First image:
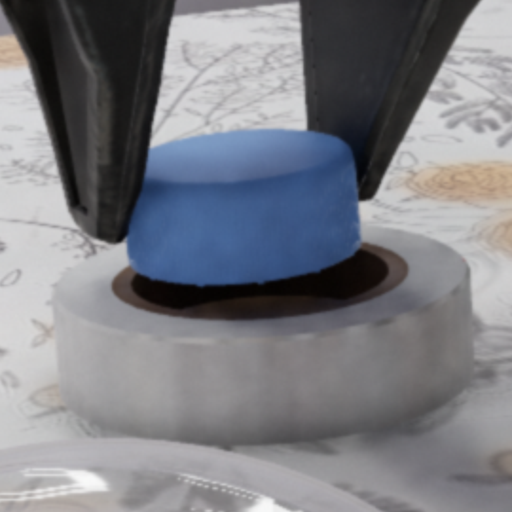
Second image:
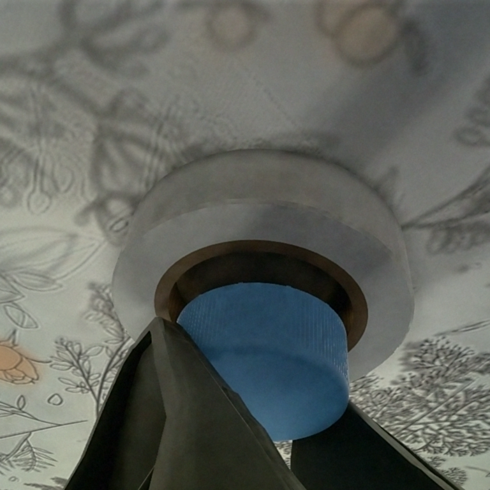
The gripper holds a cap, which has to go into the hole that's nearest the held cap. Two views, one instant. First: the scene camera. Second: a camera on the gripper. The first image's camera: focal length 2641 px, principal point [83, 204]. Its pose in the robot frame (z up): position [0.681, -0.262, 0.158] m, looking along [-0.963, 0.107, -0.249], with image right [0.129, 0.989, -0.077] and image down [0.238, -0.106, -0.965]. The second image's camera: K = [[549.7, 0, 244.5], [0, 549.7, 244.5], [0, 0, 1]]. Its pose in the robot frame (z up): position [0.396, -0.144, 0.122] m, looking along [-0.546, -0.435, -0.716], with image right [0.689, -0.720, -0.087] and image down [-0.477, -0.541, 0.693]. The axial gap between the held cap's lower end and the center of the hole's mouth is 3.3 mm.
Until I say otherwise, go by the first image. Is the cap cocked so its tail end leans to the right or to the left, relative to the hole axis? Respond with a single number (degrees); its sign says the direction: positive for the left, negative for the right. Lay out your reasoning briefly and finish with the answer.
Leading end at [244, 252]
10 mm back along its center line: [238, 182]
If it were straight, that would be at [240, 182]
The difference has a component of 1.9 px to the left
At about 7.26 px/mm, that's 1.9 / 7.26 = 0.3 mm
Its tail end leans asin(0.3 / 10) = 2° that way, so its leading end points to the right
Final answer: +2

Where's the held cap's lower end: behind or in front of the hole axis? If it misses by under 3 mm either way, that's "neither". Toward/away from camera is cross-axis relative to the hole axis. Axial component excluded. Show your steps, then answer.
The first image: leading end at [244, 252], hole at [259, 275]
The second image: leading end at [260, 337], hole at [259, 317]
Let g be the gap along the axis, d the offset away from the first image's camera, and s the offset to the right in the first image
s ≈ -1.8 mm
In the first image it looks 3.4 mm out along the axis: 0.96 g + 0.28 d = 3.4
In the second image it looks 0.5 mm across the axis (right is positive): -0.78 d - 0.62 s = 0.5
Solving: g = 3.3 mm, d = 0.8 mm
Final answer: neither
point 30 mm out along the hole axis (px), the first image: [246, 64]
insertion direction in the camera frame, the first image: [0.08, 0.97, 0.25]
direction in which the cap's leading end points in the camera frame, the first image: [0.10, 0.96, 0.25]
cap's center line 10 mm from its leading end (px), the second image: [257, 383]
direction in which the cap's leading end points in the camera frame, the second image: [0.07, -0.71, 0.70]
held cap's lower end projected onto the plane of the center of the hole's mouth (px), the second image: [261, 323]
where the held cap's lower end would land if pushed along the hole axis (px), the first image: [246, 274]
